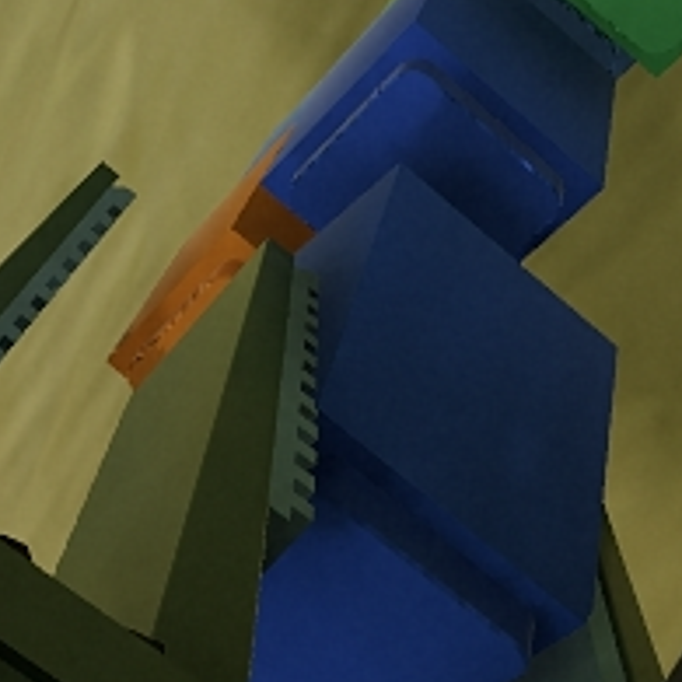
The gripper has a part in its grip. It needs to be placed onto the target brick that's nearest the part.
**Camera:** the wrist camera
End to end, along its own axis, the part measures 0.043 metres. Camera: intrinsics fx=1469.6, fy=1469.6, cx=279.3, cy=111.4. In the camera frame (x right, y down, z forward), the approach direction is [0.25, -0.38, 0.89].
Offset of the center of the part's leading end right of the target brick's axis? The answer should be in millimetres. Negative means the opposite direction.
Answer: 4.2
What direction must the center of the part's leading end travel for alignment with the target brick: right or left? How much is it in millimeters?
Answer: Left, 4.2 mm
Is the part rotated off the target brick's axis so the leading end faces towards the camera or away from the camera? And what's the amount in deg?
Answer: Towards, 8 deg
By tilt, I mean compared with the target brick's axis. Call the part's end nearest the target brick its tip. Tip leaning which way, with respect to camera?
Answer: Toward the camera.
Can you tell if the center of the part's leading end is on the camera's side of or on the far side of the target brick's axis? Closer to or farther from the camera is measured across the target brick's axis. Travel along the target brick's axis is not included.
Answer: Far side
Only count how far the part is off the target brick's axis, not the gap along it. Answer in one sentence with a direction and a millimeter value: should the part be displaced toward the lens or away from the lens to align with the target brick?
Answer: It should be displaced 3.4 mm toward the lens.
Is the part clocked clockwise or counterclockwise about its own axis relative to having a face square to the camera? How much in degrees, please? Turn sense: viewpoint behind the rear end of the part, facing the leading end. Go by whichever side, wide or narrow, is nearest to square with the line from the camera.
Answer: Clockwise, 30 deg
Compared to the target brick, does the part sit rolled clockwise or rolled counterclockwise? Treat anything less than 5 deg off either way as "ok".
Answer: ok
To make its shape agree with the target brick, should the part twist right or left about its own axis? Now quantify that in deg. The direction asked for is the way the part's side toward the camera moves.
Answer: Left, 2 deg
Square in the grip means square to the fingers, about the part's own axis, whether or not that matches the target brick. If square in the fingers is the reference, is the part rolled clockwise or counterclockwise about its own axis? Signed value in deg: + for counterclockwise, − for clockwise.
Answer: -2
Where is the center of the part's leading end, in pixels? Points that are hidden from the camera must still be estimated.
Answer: [413, 330]
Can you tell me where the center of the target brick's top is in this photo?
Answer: [420, 201]
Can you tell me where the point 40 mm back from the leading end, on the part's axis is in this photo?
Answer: [336, 608]
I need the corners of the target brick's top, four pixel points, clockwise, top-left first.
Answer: [410, 59], [574, 204], [429, 333], [274, 198]
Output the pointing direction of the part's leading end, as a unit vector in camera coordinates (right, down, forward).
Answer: [0.25, -0.51, 0.83]
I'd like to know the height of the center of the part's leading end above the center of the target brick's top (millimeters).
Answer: 23.8 mm
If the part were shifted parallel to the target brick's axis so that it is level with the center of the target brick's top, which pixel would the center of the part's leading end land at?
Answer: [444, 235]
